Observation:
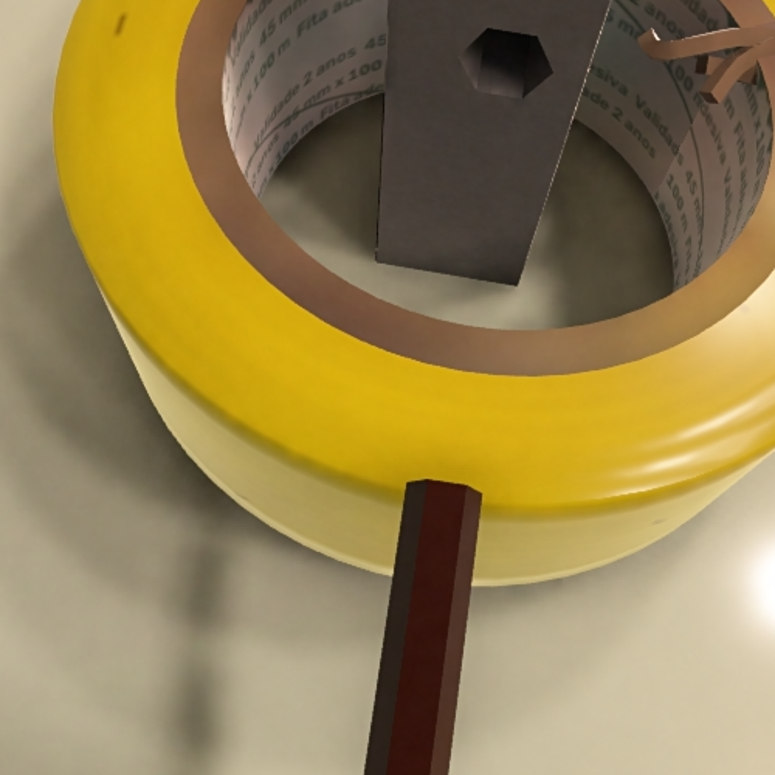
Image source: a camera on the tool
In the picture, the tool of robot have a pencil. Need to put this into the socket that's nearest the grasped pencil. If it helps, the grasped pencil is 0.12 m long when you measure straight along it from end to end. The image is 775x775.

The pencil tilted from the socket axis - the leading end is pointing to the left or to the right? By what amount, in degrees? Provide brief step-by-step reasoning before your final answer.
Leading end at [444, 486]
20 mm back along its center line: [416, 700]
If it were straight, that would be at [413, 698]
The difference has a component of 3.3 px to the right
At about 11.03 px/mm, that's 3.3 / 11.03 = 0.3 mm
Its rear end leans asin(0.3 / 20) = 1° that way, so its leading end points to the left
Answer: 1° left
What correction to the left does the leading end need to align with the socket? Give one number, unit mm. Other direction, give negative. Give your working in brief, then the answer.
Leading end at [444, 486], socket at [505, 64]
Gap along the axis ≈ 54.9 mm
Pushed straight in, it lands at [507, 65]
Its miss has a component of 2.3 px to the right
Scale that way ≈ 8.11 px/mm
Offset = 2.3 / 8.11 = 0.3 mm
Answer: 0.3
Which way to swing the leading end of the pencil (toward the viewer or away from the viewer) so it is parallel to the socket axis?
away
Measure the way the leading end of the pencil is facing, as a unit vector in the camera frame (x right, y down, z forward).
[0.14, -0.94, 0.30]
